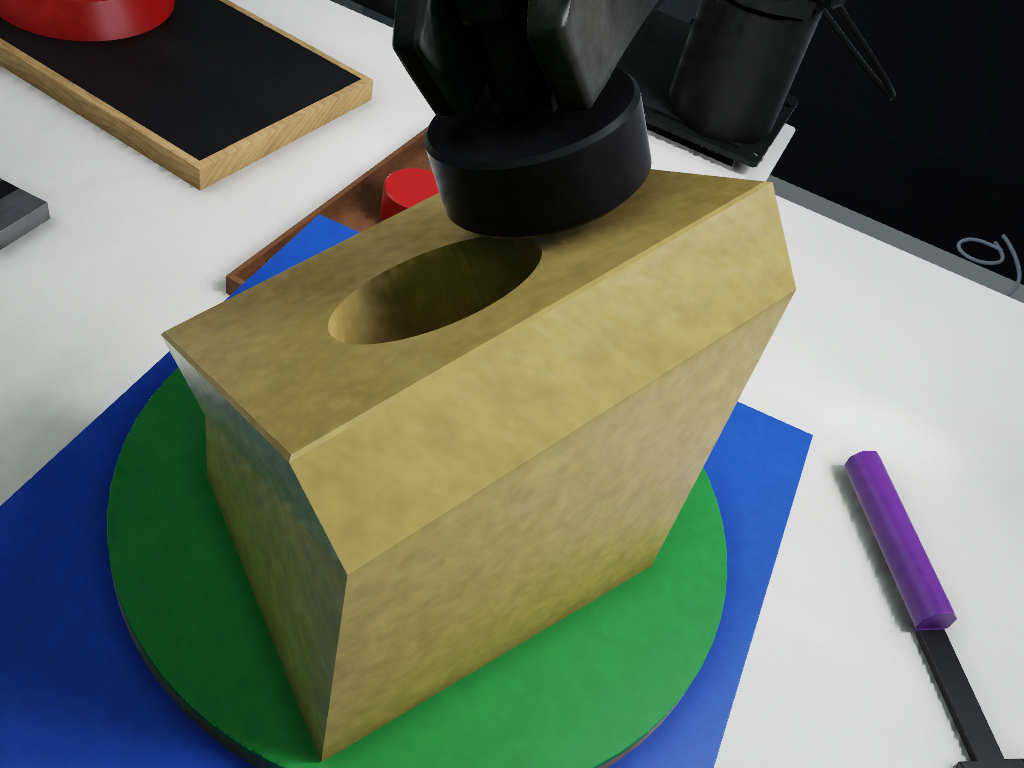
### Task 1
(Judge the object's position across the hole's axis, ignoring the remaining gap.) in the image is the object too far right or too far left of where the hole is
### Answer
too far right
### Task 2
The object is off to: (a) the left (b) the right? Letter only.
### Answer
b
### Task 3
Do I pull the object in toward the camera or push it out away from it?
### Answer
Pull it in toward the camera, 16 mm.
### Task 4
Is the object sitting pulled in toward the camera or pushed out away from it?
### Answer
Pushed out away from the camera, 16 mm.
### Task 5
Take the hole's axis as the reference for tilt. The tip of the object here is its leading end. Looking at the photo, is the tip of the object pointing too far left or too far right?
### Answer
It's pointing too far left.
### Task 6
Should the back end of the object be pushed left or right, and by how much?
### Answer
Left, 3.5°
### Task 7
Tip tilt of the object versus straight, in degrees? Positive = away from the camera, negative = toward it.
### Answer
+12.0°
